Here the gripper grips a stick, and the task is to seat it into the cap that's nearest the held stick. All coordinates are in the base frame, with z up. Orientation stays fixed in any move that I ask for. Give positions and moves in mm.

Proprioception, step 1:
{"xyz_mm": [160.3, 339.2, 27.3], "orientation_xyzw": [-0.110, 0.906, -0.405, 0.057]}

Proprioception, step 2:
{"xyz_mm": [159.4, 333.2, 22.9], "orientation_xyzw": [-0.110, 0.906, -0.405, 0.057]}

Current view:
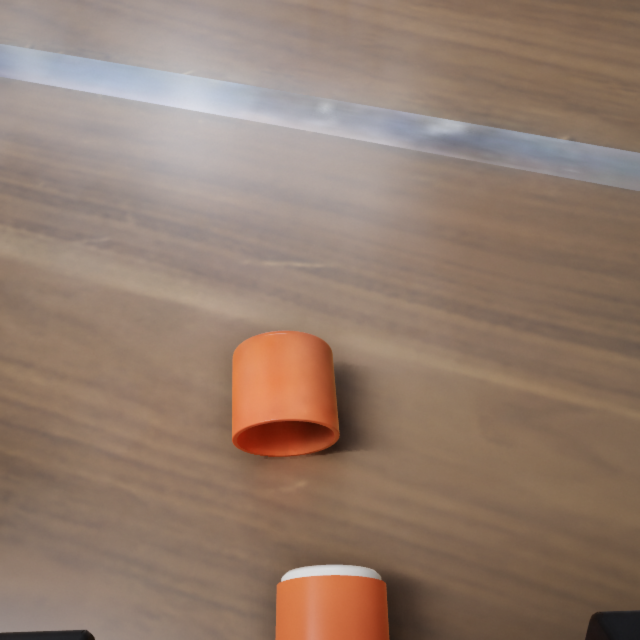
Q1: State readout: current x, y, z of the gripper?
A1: [159.4, 333.2, 22.9]

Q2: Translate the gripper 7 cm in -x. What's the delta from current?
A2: [-70.0, 0.0, 0.0]

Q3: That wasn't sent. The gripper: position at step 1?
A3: [160.3, 339.2, 27.3]
